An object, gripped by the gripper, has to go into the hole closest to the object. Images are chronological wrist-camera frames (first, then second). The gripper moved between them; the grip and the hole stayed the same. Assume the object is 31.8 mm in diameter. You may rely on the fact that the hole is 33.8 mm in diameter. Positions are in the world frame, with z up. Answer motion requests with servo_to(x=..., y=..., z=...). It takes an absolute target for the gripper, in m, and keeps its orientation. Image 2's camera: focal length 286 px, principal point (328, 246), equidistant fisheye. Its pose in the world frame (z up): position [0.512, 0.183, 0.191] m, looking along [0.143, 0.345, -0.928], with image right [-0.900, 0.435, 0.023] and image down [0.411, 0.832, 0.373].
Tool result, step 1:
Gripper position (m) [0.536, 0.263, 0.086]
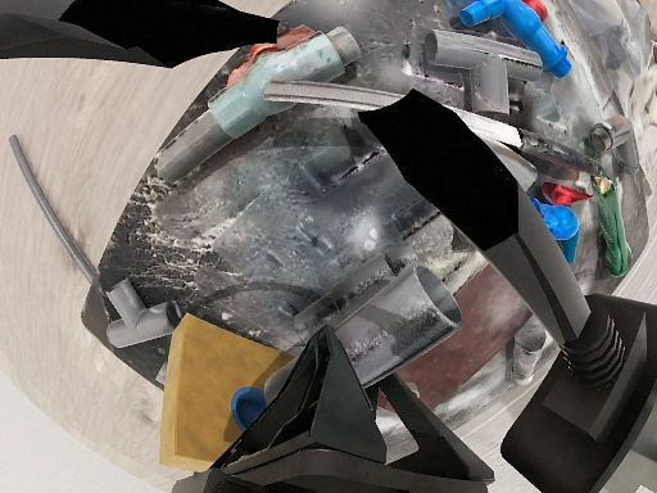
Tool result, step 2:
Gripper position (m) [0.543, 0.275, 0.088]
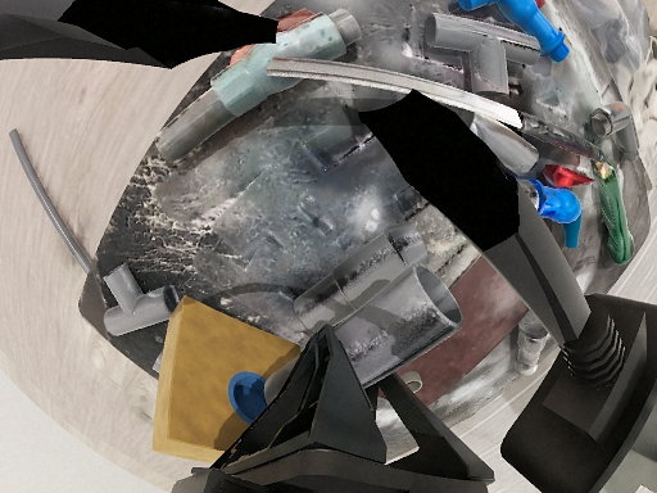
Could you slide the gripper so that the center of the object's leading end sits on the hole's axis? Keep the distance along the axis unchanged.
servo_to(x=0.546, y=0.268, z=0.082)

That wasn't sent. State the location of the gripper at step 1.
[0.536, 0.263, 0.086]
